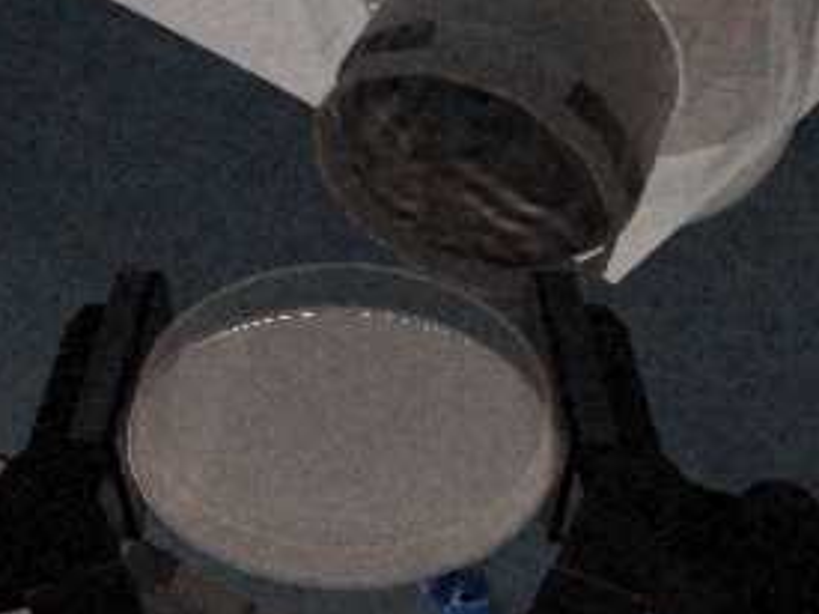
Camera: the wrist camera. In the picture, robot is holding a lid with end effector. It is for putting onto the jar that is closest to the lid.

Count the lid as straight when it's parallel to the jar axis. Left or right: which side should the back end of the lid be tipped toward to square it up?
Left
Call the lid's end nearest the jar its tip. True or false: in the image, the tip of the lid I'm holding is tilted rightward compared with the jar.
False
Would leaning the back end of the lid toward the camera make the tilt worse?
Yes
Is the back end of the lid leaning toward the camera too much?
Yes
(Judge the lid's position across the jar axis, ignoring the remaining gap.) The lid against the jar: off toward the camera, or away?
away
